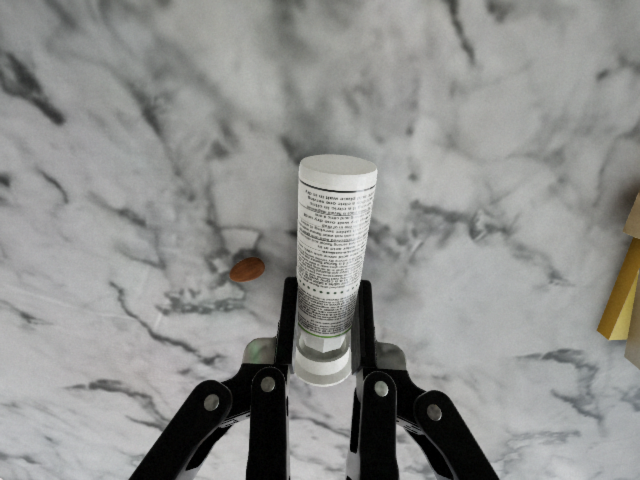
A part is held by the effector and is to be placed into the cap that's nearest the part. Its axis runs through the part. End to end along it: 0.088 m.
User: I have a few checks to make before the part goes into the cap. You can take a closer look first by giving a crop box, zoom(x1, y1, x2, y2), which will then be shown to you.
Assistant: zoom(220, 170, 480, 430)
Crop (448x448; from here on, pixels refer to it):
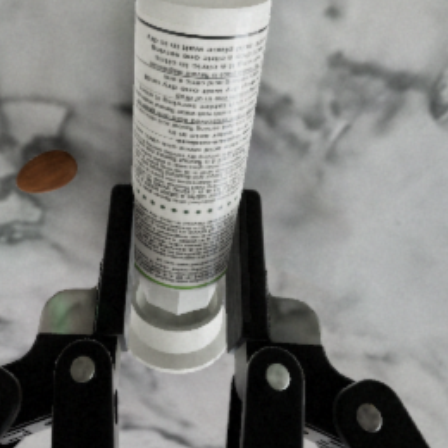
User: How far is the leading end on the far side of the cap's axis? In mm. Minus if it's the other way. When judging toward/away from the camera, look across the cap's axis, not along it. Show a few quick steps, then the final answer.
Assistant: Leading end at [178, 281], cap at [176, 295]
Gap along the axis ≈ 7.2 mm
Pushed straight in, it lands at [177, 300]
Its miss has a component of 5.3 px toward the camera
Scale that way ≈ 2.38 px/mm
Offset = 5.3 / 2.38 = 2.2 mm
Answer: -2.2
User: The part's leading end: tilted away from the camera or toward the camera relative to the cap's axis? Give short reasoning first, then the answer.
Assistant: Leading end at [178, 281]
50 mm back along its center line: [190, 140]
If it were straight, that would be at [184, 130]
The difference has a component of 8.6 px toward the camera
At about 1.68 px/mm, that's 8.6 / 1.68 = 5.1 mm
Its tail end leans asin(5.1 / 50) = 6° that way, so its leading end points away from the camera
Answer: Away
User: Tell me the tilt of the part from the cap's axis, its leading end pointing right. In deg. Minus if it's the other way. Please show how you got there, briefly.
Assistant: Leading end at [178, 281]
50 mm back along its center line: [190, 140]
If it were straight, that would be at [184, 130]
The difference has a component of 7.1 px right
At about 3.93 px/mm, that's 7.1 / 3.93 = 1.8 mm
Its tail end leans asin(1.8 / 50) = 2° that way, so its leading end points left
Answer: -2
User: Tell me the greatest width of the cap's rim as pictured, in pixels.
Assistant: 80
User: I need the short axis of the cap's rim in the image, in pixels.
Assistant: 59
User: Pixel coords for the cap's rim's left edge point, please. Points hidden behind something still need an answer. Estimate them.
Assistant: [136, 293]
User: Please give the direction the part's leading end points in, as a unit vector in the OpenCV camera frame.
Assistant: [-0.06, 0.87, 0.49]
